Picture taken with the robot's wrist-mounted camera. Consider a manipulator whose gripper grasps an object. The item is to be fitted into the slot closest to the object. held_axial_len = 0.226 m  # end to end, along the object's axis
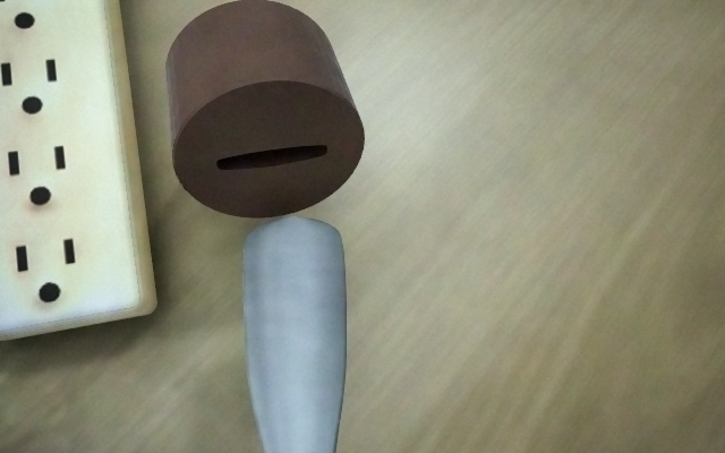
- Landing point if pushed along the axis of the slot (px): (286, 185)
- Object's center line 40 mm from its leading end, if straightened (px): (333, 373)

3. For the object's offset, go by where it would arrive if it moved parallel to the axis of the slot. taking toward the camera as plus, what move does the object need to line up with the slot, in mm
+10.6 mm

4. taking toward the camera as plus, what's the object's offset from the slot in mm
-10.6 mm
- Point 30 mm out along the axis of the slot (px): (298, 262)
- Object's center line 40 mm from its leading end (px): (296, 378)
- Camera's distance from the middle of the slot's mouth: 12.9 cm
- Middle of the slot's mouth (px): (273, 158)

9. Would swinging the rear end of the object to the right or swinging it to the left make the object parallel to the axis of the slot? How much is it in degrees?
Right, 10°

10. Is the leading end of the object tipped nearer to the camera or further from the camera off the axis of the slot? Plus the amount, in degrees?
Further, 2°
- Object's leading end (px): (294, 218)

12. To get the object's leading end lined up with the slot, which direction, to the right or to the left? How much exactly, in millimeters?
Left, 1.4 mm

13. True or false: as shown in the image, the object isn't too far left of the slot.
True
